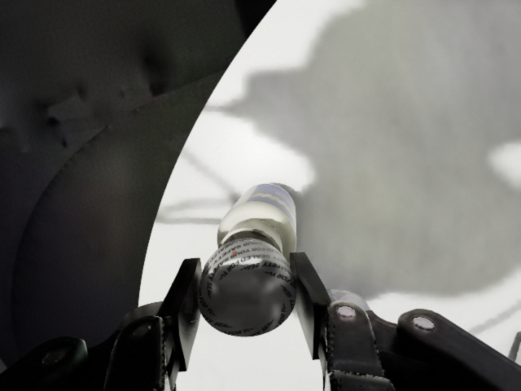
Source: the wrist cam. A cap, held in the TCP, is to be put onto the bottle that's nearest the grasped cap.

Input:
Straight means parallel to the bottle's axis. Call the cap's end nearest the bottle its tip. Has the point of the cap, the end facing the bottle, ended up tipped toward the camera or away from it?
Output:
Toward the camera
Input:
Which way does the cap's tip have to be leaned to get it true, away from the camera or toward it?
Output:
Away
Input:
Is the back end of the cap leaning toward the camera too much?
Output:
No
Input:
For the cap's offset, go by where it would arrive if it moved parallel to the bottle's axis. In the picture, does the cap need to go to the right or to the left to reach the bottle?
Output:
It needs to go to the left.
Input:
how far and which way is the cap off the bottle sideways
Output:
0.9 mm right
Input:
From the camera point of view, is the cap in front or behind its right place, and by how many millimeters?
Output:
Behind, 2.8 mm
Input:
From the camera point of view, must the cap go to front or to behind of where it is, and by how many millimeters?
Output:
To front, 2.8 mm
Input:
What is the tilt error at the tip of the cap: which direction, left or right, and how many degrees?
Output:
Left, 13°
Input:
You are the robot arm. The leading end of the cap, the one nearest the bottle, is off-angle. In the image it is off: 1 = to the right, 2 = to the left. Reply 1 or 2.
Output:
2
